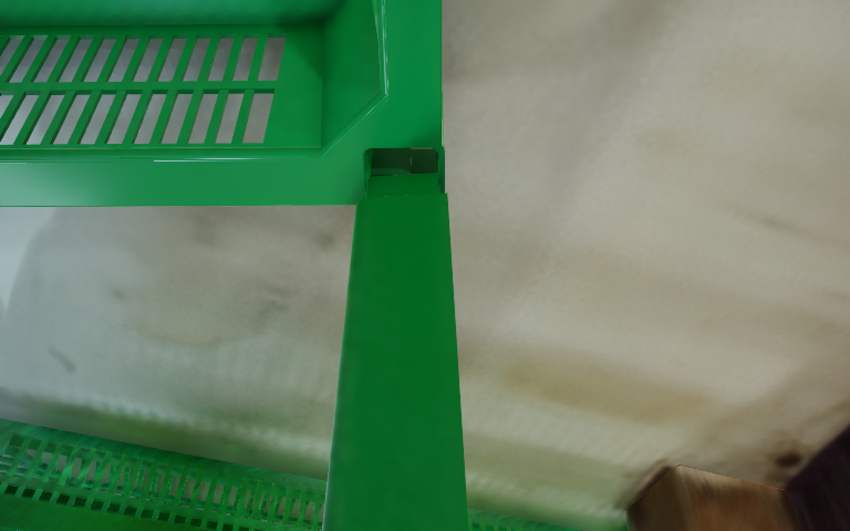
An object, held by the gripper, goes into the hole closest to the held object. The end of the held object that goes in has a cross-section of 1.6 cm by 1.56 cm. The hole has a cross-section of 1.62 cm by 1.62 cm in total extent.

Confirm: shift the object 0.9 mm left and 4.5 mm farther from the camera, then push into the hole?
Not yet. That move goes the wrong way. Swing the object's rear end 3° farther from the camera, pivoting on its leading end. Roll it 3° clockwise, as seen from its rear end. Move the object 0.9 mm left and 4.5 mm closer to the camera. Then slide it straight in.
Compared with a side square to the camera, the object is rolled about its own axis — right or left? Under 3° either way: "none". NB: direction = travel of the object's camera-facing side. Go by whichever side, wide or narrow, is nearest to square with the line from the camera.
left
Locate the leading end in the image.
(404, 204)
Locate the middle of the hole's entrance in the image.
(401, 179)
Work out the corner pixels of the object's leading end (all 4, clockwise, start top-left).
(366, 176), (438, 172), (441, 231), (373, 235)
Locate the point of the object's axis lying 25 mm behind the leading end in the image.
(403, 273)
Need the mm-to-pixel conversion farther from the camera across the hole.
3.8
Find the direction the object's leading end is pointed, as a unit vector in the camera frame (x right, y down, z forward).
[-0.01, -0.61, 0.80]
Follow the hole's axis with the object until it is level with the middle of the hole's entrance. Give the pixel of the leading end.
(405, 196)
